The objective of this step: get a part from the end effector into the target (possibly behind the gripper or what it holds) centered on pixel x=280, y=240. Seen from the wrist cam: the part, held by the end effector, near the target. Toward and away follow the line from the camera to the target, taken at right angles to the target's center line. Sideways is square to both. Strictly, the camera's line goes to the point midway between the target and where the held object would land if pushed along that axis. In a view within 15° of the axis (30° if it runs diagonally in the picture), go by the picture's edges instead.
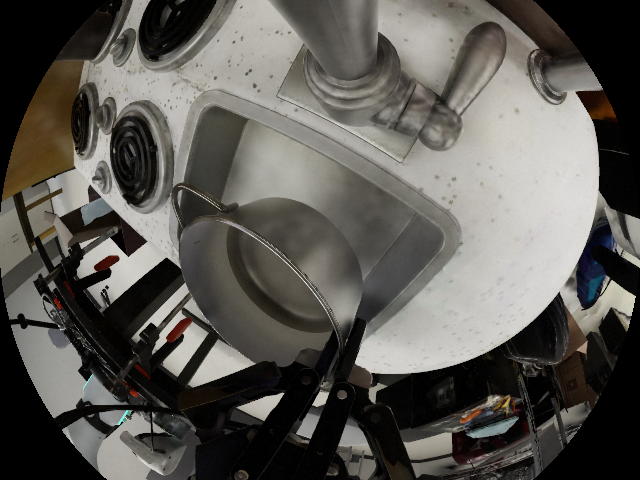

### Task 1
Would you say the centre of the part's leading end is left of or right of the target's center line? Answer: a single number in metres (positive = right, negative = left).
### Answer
0.0209
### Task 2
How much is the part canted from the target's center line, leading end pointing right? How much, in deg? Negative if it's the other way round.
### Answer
10
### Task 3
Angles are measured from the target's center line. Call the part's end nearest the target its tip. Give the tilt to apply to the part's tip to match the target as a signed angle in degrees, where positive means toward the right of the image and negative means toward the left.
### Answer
-10°
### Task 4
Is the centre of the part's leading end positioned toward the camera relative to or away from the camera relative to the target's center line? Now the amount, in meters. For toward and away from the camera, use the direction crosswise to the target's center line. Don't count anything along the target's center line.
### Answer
0.0030 m away
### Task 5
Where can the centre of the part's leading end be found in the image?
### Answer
(293, 266)
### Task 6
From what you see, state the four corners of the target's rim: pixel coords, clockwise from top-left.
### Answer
(204, 100), (451, 236), (345, 343), (176, 242)
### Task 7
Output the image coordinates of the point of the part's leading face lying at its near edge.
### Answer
(326, 220)
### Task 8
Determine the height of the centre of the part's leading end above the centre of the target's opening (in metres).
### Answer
0.0142
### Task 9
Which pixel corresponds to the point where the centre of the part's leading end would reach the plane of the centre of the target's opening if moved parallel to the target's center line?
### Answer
(298, 256)
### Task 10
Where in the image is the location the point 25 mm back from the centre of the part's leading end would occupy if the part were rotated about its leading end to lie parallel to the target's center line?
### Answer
(282, 285)
